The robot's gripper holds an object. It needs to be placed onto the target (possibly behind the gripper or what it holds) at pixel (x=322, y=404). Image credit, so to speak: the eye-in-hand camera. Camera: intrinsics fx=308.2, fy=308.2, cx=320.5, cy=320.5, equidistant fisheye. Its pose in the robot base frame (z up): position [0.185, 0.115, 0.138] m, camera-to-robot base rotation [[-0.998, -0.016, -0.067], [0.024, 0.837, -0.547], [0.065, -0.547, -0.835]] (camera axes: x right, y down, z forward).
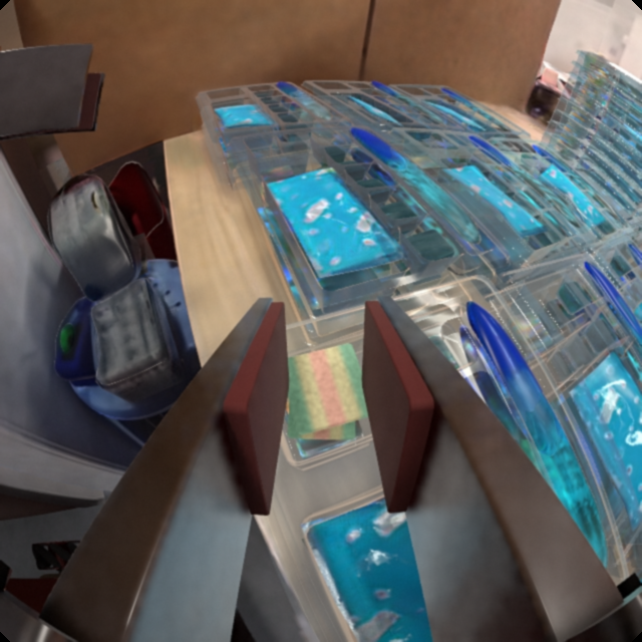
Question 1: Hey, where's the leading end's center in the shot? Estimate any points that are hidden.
(326, 389)
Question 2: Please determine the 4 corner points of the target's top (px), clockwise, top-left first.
(290, 371), (354, 374), (356, 438), (286, 437)
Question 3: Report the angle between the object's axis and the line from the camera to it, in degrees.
21°
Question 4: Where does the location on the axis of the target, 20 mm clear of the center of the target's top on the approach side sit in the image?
(327, 380)
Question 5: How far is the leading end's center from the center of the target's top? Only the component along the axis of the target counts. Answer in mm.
14.5 mm
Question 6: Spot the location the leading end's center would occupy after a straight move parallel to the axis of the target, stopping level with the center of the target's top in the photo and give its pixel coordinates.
(322, 405)
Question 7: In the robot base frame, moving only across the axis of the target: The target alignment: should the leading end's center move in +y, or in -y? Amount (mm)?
-y, 0.2 mm
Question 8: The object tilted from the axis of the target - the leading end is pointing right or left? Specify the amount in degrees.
Right, 4°
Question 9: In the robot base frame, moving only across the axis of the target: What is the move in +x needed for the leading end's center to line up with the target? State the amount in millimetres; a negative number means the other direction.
0.1
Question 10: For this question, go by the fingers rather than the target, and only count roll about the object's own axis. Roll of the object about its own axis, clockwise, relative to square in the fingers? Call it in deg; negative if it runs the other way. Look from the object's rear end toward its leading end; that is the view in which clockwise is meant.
-15
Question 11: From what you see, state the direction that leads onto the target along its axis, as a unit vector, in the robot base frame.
[0.00, 0.00, -1.00]
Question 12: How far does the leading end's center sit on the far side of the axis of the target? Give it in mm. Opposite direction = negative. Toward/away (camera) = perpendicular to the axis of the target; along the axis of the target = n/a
-0.2
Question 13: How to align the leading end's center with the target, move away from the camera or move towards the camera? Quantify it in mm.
Away, 0.2 mm
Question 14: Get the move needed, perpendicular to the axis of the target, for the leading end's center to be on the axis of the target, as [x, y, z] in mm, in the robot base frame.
[0.1, -0.2, 0.0]
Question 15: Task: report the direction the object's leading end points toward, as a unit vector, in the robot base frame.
[-0.07, 0.00, -1.00]
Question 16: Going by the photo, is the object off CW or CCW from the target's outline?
It's off 16° CCW.
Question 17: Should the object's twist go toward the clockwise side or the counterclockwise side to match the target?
clockwise
